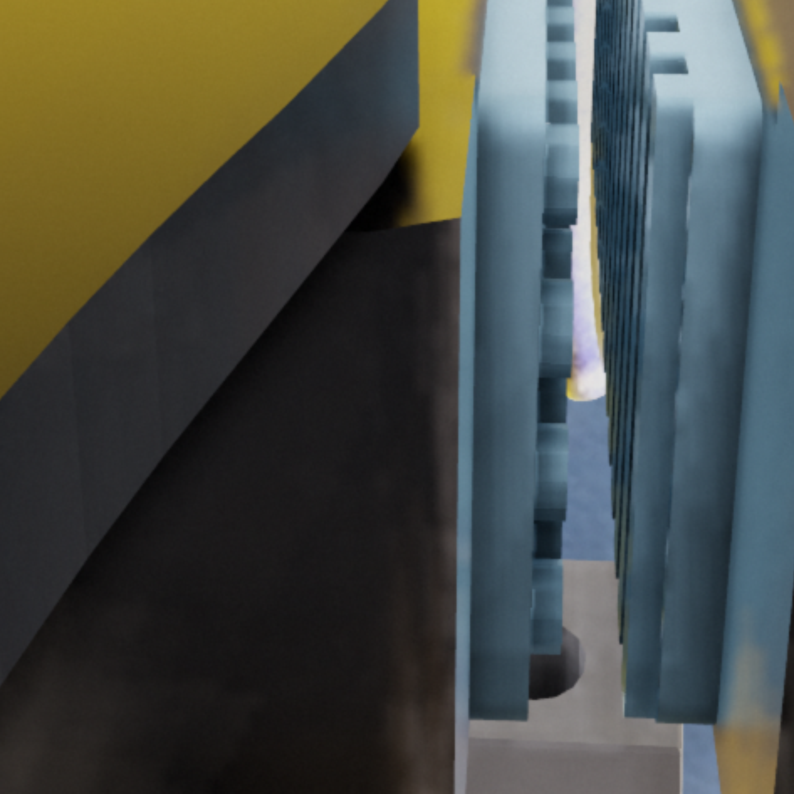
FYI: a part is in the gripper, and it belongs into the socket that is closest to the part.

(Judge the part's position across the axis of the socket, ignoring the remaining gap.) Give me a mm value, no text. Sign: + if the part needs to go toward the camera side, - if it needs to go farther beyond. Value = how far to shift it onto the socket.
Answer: 3.8

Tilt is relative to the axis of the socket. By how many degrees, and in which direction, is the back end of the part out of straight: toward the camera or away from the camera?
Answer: 12°, away from the camera

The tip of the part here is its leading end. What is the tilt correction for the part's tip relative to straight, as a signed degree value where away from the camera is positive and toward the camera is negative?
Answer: +12°

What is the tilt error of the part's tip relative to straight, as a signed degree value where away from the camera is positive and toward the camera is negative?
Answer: -12°

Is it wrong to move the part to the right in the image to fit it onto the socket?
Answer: Yes
